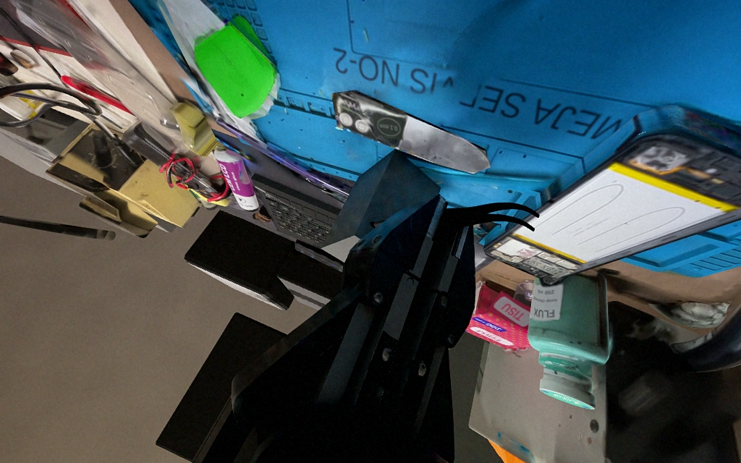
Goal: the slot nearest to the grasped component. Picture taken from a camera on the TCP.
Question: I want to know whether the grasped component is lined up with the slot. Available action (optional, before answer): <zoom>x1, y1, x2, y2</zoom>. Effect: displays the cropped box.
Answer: <zoom>340, 180, 440, 280</zoom>
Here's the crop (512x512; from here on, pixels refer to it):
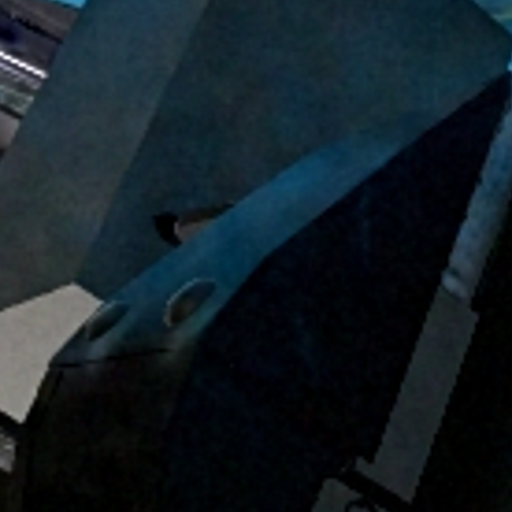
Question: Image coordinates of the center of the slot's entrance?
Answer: (189, 241)
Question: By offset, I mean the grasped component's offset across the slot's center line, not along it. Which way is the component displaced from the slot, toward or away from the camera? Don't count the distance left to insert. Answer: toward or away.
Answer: toward
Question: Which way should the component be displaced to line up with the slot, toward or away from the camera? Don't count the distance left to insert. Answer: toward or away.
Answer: away
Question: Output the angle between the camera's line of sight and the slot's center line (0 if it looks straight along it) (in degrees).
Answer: 35.2°
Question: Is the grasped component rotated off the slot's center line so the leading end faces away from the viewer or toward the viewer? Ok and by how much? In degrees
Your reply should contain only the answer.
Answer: away, 8.4°
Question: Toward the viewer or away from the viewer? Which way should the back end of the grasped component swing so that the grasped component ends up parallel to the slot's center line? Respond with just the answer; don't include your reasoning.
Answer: away
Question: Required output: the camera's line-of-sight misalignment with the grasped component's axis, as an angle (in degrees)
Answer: 27.7°
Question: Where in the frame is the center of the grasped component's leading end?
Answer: (190, 239)
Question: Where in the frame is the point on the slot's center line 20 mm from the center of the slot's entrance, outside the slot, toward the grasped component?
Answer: (275, 208)
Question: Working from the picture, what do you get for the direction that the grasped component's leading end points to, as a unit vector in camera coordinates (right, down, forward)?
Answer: [-0.44, 0.03, 0.90]
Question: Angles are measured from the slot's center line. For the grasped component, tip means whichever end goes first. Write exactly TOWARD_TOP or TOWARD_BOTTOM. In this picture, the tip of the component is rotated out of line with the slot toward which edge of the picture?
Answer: TOWARD_TOP
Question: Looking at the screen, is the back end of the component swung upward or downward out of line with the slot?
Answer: downward
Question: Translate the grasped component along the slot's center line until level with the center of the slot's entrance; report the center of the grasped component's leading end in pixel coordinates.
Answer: (179, 243)
